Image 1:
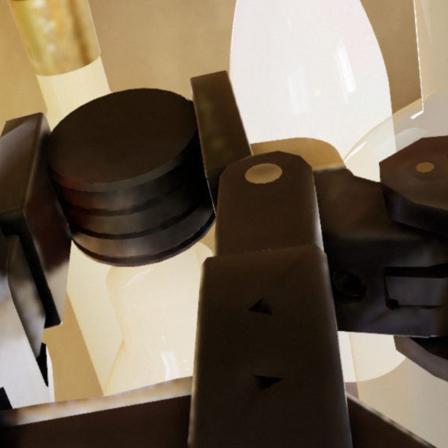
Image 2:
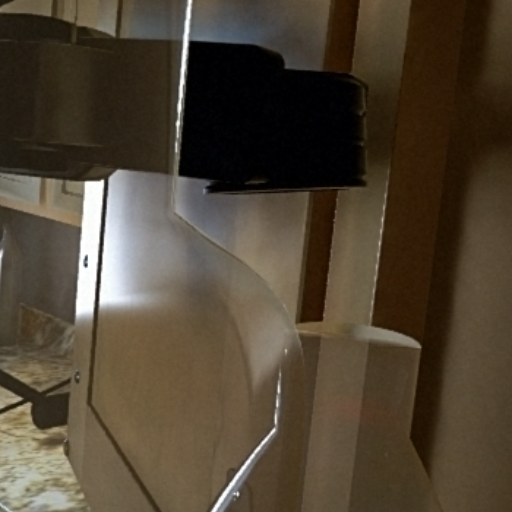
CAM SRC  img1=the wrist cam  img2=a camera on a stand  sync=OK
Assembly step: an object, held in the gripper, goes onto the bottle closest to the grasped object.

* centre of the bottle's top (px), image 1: [159, 270]
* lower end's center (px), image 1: [144, 210]
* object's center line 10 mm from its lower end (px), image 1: [132, 170]
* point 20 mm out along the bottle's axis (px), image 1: [138, 194]
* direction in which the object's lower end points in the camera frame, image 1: [0.24, 0.78, 0.58]
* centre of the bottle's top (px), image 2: [352, 338]
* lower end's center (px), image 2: [286, 191]
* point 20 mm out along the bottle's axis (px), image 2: [365, 229]
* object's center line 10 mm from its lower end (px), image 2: [284, 136]
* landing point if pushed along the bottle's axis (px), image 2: [273, 324]
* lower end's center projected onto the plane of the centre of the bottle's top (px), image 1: [173, 311]
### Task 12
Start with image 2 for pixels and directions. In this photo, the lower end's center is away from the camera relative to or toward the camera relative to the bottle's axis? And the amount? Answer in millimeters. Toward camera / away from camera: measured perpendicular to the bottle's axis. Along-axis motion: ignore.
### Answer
4.6 mm away
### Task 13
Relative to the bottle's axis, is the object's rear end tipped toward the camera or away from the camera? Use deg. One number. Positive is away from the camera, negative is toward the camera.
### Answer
+4
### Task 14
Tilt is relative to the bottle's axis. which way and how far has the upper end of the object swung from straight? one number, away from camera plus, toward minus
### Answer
+4°
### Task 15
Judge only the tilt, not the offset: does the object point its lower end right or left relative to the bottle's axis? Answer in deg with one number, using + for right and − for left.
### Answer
+9
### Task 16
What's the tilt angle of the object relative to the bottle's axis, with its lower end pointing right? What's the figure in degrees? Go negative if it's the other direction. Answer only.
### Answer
+9
